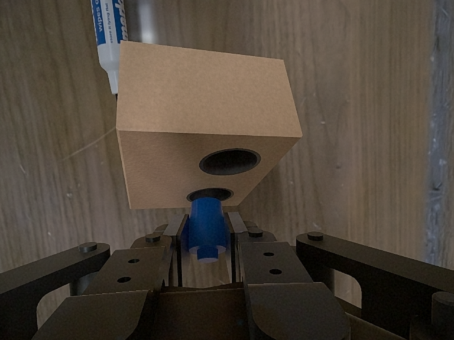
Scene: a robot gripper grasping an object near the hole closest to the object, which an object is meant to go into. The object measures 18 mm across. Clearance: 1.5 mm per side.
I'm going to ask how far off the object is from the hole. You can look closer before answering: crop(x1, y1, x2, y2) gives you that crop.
crop(140, 150, 270, 280)
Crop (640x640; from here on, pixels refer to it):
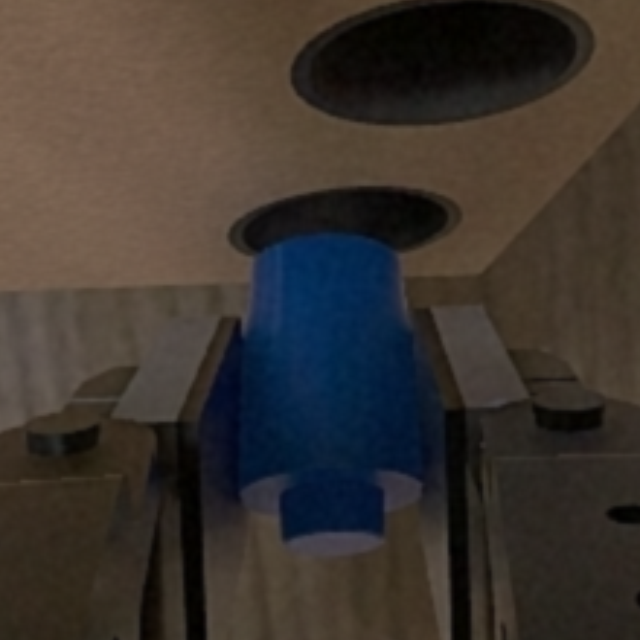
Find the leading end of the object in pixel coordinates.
(326, 264)
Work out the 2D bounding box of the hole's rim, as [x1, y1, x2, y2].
[241, 191, 448, 261]
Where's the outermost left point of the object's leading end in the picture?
(251, 268)
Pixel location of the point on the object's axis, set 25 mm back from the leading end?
(332, 509)
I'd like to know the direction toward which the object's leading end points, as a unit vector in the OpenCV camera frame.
[-0.06, -0.85, 0.52]
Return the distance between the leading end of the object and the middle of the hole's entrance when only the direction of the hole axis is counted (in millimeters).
2.7 mm
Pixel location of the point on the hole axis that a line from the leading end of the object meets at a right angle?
(348, 253)
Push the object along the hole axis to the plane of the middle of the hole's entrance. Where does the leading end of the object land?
(324, 239)
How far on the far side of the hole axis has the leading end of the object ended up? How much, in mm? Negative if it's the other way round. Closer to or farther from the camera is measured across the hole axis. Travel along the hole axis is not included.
3.0
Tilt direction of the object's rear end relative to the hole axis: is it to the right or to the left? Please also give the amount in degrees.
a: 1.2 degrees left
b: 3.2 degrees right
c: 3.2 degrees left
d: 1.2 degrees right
c
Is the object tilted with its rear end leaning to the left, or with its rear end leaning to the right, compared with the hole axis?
left
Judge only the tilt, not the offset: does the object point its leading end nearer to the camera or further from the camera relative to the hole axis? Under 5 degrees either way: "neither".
further
